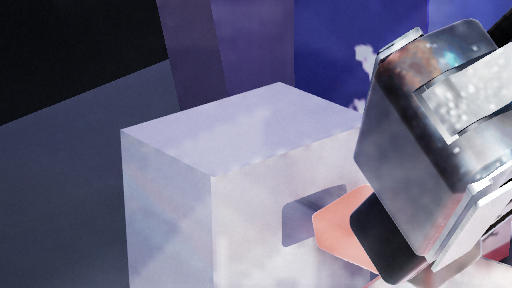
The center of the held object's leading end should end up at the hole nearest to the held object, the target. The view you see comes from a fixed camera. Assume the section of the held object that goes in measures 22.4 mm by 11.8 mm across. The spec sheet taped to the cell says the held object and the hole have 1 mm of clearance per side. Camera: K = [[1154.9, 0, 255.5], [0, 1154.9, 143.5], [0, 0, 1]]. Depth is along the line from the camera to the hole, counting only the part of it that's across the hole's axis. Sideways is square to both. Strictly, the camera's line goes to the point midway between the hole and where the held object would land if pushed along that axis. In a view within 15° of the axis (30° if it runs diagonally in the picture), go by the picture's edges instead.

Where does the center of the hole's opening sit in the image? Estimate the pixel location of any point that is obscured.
(314, 214)
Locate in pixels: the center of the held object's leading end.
(340, 213)
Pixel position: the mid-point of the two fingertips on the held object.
(409, 234)
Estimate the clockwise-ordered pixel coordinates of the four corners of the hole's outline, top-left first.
(281, 205), (346, 180), (345, 223), (281, 250)
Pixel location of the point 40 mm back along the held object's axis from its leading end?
(448, 256)
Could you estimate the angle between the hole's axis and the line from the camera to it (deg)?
49 deg
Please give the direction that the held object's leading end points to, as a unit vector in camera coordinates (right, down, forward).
[-0.64, -0.24, 0.73]
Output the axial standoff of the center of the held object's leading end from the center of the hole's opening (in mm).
1.0 mm
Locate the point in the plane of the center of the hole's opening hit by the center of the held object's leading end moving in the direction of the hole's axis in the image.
(337, 212)
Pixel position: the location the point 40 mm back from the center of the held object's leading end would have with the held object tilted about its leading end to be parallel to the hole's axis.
(447, 265)
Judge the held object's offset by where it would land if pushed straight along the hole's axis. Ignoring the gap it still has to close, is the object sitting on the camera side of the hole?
No
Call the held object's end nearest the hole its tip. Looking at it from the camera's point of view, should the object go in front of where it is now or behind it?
front
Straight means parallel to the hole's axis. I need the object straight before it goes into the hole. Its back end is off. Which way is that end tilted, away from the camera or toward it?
Toward the camera.
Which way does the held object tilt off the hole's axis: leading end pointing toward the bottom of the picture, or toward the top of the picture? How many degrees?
down, 3 deg
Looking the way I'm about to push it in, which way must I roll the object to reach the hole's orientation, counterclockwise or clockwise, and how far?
Clockwise, 10°.
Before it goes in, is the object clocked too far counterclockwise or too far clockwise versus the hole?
counterclockwise
